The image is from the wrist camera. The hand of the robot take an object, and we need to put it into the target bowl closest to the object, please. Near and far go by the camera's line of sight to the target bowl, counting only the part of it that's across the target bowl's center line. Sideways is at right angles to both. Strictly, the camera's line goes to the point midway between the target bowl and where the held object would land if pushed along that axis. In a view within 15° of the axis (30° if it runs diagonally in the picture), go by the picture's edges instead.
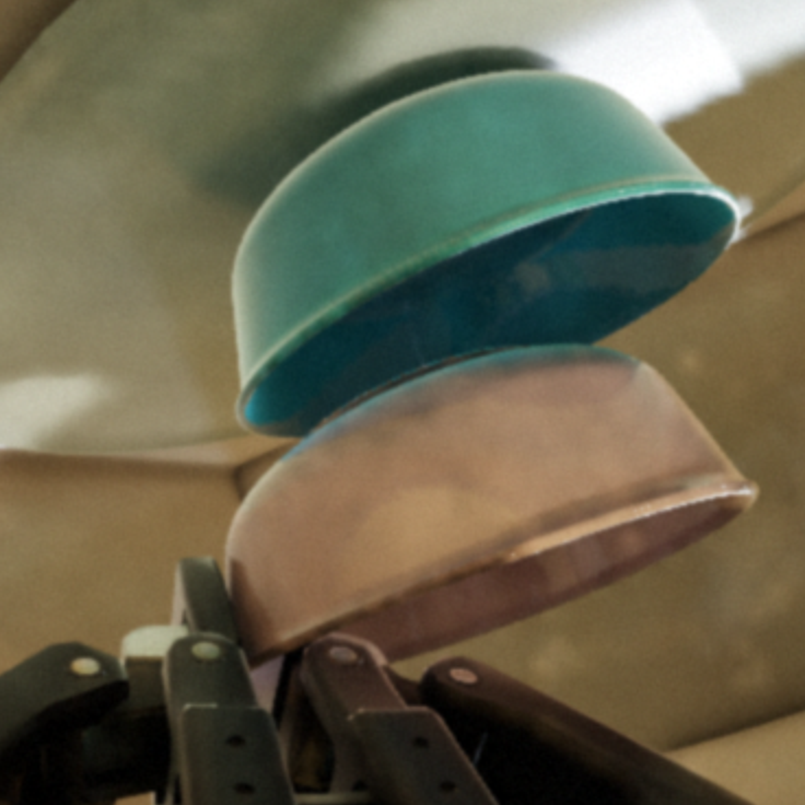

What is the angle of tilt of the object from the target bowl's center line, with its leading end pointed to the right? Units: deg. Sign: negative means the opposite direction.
-1

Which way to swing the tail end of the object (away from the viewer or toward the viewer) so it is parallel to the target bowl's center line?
away

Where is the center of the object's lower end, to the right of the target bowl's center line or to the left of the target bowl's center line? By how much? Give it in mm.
left, 21 mm

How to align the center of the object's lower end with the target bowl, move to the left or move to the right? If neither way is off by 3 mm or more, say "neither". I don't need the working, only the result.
right

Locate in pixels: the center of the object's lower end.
[428, 425]

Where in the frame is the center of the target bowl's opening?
[496, 332]

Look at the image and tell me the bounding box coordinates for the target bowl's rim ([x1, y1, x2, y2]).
[246, 192, 730, 436]

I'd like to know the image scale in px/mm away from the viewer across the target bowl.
1.1

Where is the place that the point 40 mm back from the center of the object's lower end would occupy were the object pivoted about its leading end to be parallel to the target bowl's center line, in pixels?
[492, 607]

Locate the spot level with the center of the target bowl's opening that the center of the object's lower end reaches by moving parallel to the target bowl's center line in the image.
[407, 373]
